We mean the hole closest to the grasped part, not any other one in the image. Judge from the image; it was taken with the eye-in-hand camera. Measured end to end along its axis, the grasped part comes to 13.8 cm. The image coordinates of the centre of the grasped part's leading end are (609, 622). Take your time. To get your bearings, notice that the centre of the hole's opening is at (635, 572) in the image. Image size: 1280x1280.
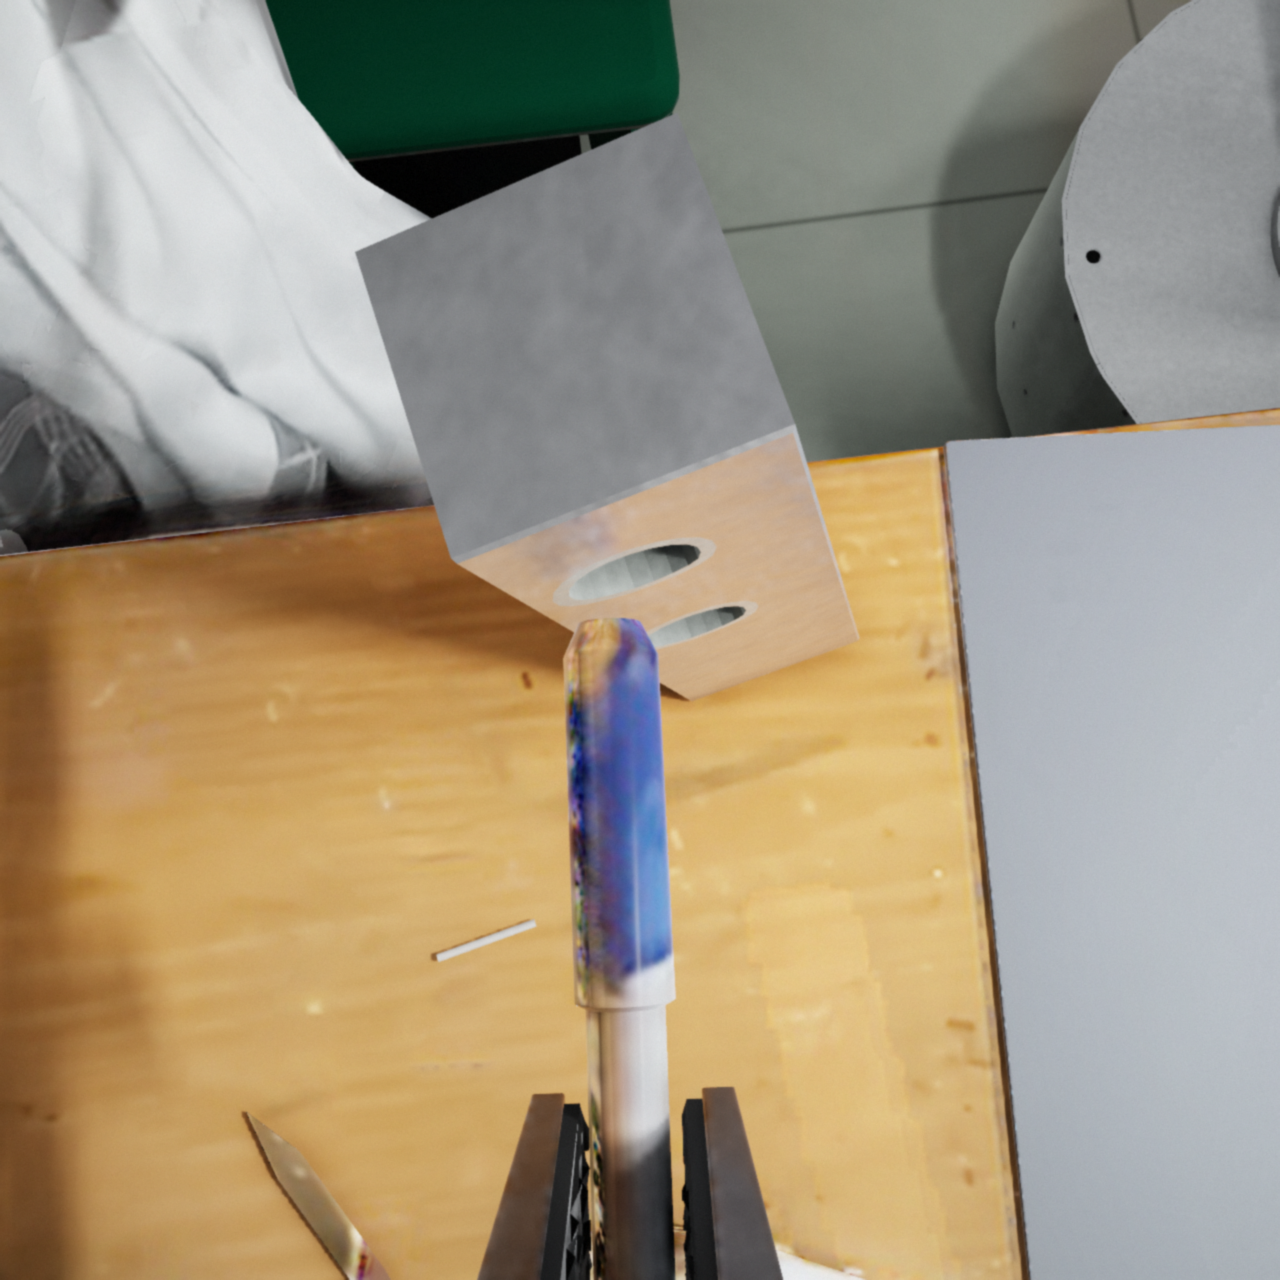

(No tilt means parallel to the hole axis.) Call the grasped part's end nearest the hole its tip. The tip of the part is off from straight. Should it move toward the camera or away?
away
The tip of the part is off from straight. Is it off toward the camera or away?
toward
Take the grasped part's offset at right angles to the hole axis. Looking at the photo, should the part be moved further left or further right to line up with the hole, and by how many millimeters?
Further right, 5.1 mm
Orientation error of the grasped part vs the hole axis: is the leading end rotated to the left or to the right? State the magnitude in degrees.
Right, 16°
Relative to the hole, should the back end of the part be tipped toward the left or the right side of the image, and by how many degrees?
Toward the right side, 16 degrees
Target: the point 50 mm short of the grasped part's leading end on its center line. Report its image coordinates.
(624, 1030)
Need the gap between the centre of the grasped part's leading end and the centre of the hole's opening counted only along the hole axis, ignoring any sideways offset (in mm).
5.1 mm
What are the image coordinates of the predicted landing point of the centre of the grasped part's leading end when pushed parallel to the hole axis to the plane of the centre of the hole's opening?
(597, 585)
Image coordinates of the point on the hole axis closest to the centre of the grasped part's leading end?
(648, 609)
